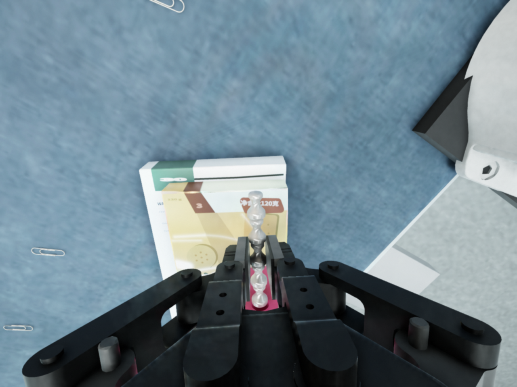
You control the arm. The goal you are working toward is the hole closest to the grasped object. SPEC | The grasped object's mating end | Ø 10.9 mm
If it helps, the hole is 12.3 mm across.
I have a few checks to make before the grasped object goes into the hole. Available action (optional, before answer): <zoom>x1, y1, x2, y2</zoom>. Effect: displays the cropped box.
<zoom>220, 250, 320, 350</zoom>
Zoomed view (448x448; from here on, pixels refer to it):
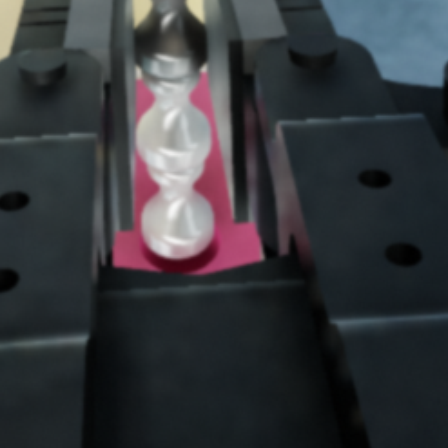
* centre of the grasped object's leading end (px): [178, 234]
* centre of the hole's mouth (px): [180, 239]
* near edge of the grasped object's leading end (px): [179, 262]
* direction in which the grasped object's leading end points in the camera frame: [0.03, 0.94, 0.34]
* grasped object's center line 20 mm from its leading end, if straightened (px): [174, 132]
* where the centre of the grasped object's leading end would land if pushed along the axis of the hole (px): [178, 238]

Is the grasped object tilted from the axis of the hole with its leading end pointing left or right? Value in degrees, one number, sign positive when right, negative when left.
0

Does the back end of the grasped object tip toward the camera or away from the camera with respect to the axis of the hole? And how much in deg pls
away, 4°

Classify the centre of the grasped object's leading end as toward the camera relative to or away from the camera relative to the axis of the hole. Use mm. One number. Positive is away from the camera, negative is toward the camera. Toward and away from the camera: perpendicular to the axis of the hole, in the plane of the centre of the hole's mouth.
0.2
